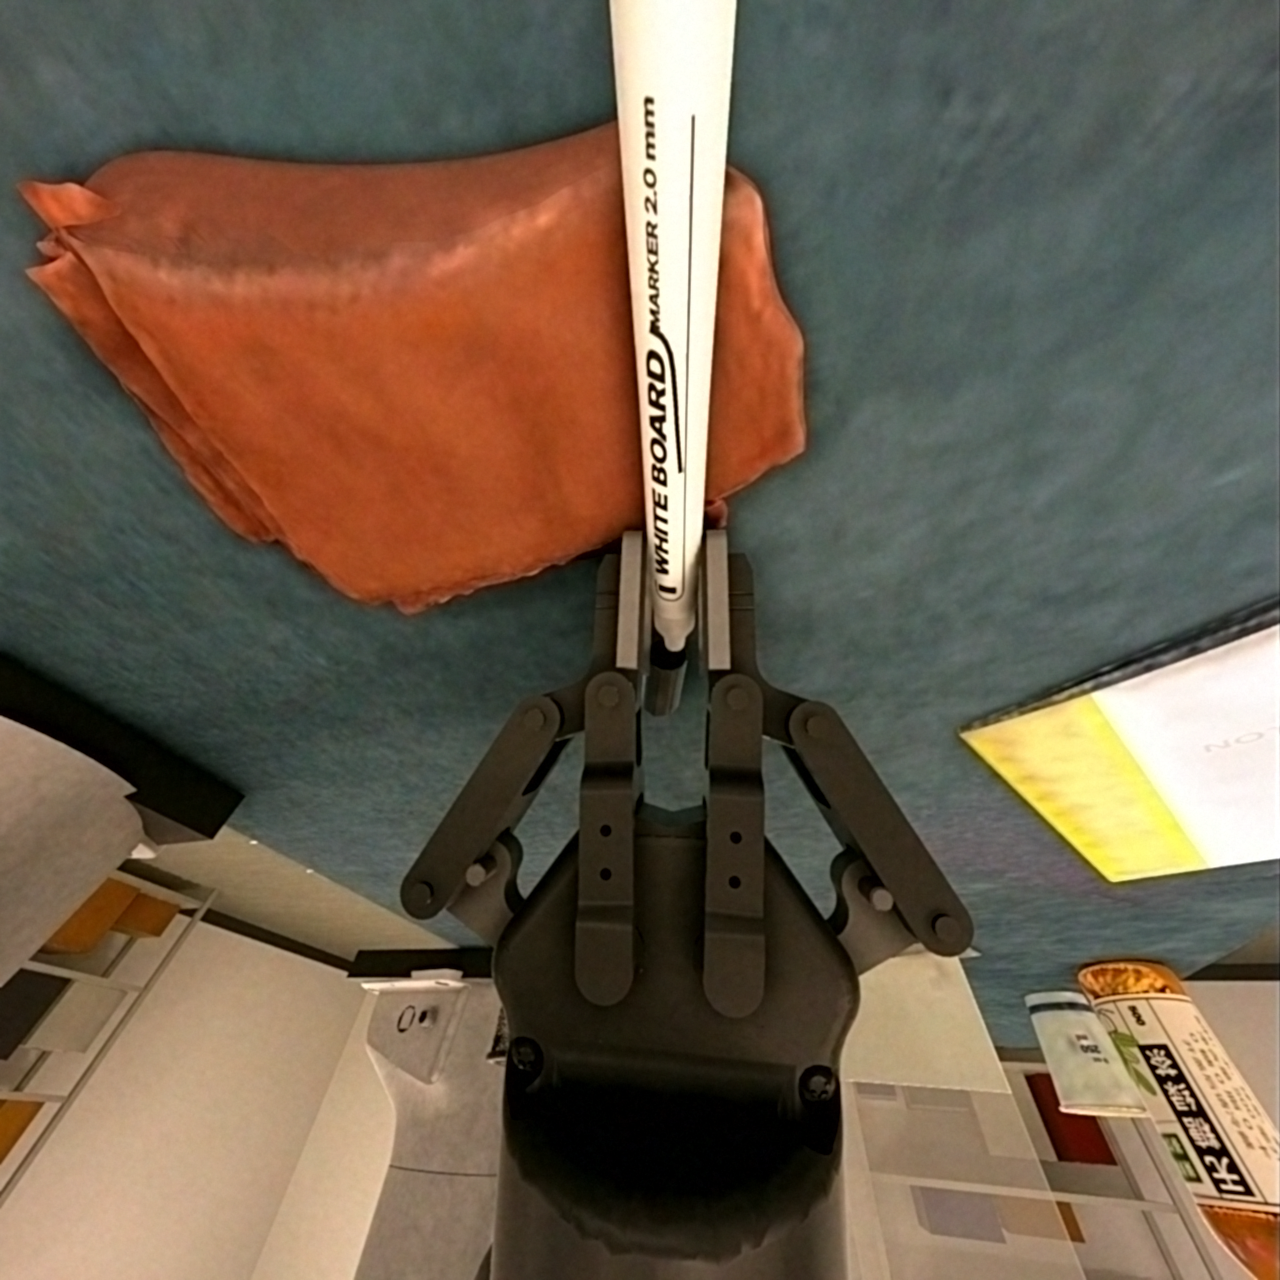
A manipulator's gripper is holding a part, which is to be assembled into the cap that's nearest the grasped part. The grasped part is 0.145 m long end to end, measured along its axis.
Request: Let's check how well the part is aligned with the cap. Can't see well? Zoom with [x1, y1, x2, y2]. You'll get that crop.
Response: [580, 550, 720, 690]
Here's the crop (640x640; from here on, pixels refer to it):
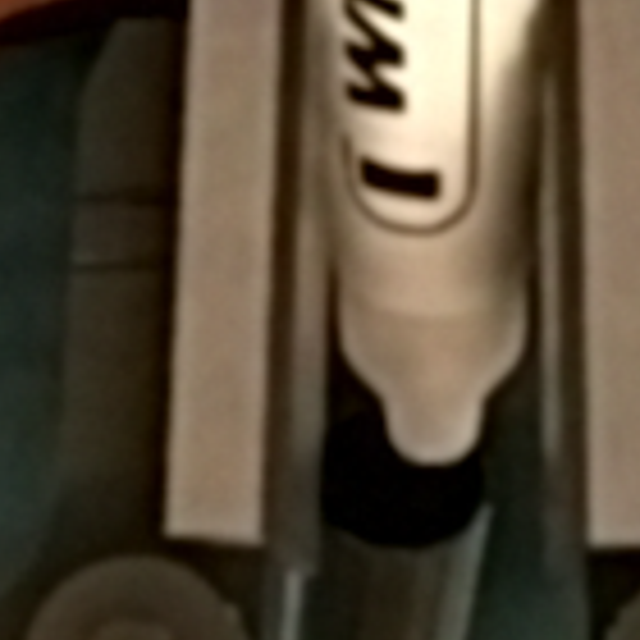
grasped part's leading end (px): (433, 478)
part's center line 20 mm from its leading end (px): (432, 300)
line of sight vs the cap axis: 39.0°
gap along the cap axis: 3.5 mm
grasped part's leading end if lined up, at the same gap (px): (399, 448)
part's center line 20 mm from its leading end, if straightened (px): (464, 298)
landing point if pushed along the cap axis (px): (428, 506)
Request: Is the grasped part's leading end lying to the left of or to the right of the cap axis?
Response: right
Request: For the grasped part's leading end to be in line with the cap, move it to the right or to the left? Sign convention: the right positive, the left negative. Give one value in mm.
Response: -2.9
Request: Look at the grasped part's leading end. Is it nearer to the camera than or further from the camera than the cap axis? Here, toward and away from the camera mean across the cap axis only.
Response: nearer
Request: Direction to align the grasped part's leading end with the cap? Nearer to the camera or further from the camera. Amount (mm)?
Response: 2.4 mm further
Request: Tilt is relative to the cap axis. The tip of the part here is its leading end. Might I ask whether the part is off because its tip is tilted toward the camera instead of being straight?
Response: No
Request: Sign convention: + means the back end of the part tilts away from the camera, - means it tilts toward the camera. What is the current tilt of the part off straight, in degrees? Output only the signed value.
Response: -1.7
